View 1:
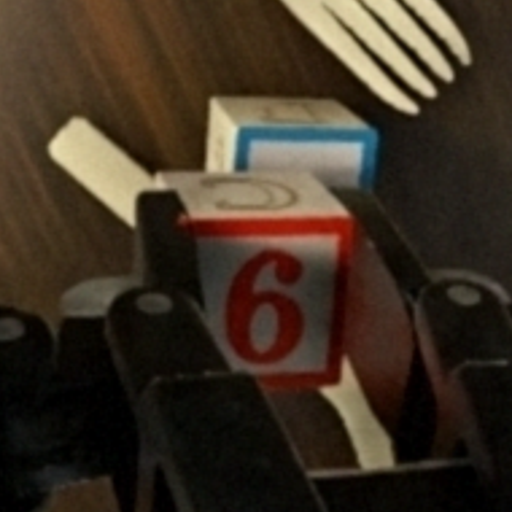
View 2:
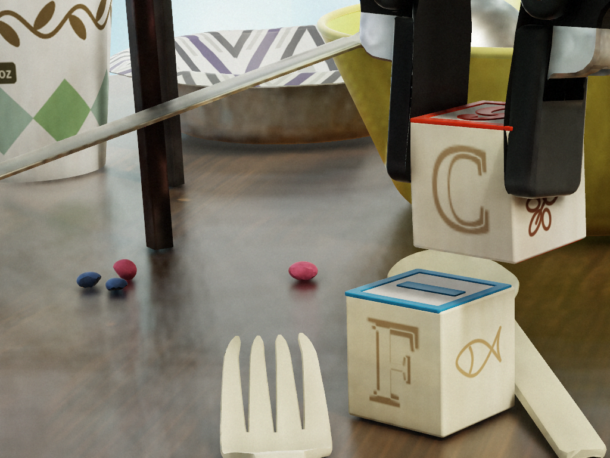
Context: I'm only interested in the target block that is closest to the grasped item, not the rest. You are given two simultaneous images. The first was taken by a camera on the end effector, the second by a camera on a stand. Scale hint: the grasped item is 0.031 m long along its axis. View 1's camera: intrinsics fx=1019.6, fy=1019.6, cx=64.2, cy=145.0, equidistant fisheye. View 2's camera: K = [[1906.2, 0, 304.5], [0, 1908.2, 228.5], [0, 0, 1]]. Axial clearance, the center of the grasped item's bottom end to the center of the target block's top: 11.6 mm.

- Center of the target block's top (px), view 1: (301, 198)
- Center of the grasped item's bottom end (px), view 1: (230, 247)
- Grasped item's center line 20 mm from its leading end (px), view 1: (248, 285)
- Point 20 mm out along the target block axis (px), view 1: (326, 228)
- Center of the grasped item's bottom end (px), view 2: (500, 243)
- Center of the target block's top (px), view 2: (429, 287)
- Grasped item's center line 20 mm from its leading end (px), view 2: (499, 157)
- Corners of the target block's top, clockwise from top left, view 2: (342, 291), (416, 266), (515, 283), (442, 311)
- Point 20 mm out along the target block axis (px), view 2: (427, 204)
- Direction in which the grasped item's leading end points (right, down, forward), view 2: [0.03, 0.97, 0.23]
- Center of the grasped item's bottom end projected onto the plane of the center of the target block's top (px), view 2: (500, 291)
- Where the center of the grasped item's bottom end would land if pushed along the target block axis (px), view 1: (220, 229)
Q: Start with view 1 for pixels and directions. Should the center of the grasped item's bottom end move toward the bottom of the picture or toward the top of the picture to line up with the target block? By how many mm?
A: Up, 6.2 mm
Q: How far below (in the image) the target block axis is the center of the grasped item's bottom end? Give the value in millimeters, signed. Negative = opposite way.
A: 6.2
